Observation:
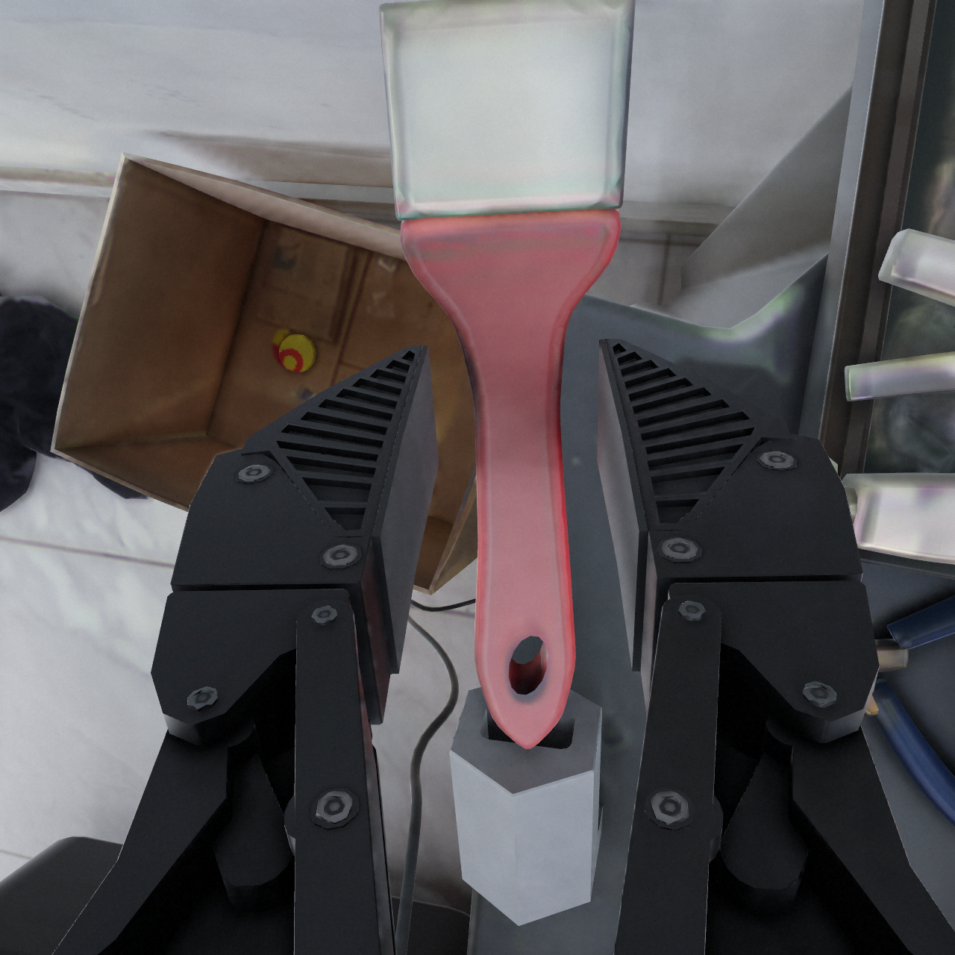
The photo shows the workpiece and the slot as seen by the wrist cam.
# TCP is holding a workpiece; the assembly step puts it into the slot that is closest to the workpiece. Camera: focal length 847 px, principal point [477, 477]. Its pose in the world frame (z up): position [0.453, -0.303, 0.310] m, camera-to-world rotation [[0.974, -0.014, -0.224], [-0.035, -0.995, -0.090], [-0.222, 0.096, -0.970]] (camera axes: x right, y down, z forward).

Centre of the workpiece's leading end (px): [527, 737]
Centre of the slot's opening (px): [527, 727]
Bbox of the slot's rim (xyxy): [478, 706, 575, 750]
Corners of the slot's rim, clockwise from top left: [486, 706], [575, 718], [570, 750], [478, 737]
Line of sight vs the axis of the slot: 42°
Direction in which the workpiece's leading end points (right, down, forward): [0.05, 0.85, 0.52]
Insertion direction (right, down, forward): [0.05, 0.85, 0.52]
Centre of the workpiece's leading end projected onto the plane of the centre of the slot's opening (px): [528, 761]
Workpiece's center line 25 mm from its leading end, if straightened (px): [525, 666]
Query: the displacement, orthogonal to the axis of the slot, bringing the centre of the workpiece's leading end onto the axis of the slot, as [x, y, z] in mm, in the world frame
[-1.8, 5.2, -10.3]
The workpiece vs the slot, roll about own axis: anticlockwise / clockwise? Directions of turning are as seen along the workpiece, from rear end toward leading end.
Anticlockwise
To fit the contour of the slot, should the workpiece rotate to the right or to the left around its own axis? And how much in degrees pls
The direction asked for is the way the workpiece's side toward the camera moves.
11° left
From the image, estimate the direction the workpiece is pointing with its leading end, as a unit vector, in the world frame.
[-0.08, -0.90, -0.43]
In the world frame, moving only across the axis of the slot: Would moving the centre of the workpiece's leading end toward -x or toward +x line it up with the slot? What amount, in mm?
1.8 mm -x
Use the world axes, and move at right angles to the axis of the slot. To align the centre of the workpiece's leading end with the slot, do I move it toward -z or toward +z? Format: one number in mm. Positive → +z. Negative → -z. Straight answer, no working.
-10.3
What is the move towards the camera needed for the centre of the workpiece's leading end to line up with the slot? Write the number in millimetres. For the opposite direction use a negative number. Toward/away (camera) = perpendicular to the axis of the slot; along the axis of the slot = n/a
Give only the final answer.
-11.6
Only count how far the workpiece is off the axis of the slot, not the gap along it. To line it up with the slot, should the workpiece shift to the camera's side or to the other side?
the other side
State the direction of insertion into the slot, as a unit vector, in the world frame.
[-0.08, -0.90, -0.44]
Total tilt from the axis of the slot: 0°
